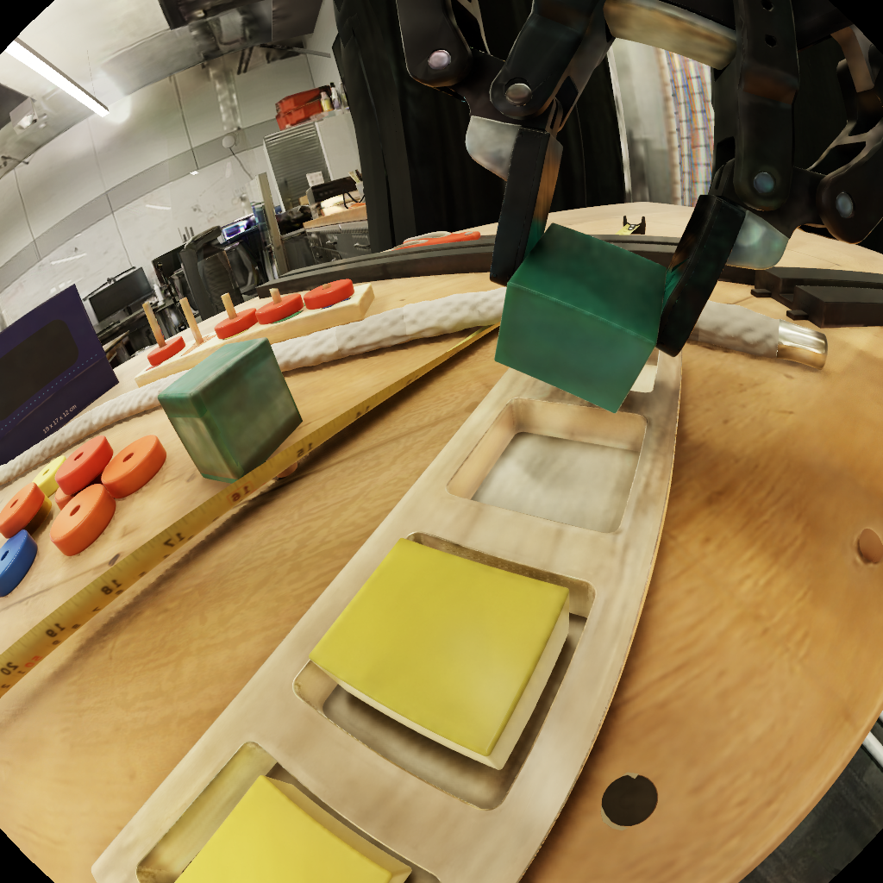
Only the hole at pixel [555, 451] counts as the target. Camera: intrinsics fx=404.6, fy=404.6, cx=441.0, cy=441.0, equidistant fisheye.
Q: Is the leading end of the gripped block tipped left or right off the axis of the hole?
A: left
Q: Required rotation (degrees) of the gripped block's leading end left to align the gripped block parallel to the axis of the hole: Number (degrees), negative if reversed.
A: -17
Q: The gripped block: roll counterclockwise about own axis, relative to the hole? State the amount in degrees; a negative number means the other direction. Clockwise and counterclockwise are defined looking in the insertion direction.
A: 1
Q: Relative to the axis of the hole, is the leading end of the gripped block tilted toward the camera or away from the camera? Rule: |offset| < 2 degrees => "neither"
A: away
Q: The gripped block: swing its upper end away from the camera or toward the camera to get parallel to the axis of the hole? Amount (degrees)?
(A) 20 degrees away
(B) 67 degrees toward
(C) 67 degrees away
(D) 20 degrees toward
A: A
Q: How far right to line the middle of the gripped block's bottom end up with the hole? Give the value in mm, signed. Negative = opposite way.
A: -5.6
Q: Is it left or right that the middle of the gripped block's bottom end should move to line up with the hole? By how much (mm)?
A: left, 5.6 mm
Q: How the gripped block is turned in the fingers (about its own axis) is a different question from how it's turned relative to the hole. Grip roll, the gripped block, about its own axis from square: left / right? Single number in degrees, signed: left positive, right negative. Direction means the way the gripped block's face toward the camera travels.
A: 1
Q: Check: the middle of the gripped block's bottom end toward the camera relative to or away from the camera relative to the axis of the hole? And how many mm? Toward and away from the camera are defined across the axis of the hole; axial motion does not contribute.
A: away, 26.9 mm
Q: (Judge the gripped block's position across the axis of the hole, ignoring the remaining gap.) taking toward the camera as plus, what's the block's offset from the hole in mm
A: -26.9 mm
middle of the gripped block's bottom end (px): x=572, y=344
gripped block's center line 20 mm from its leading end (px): x=594, y=284
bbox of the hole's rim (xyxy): [440, 396, 649, 536]
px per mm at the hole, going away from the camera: 2.8
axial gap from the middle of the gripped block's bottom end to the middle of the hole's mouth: 13.8 mm
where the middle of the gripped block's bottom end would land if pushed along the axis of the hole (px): x=574, y=389
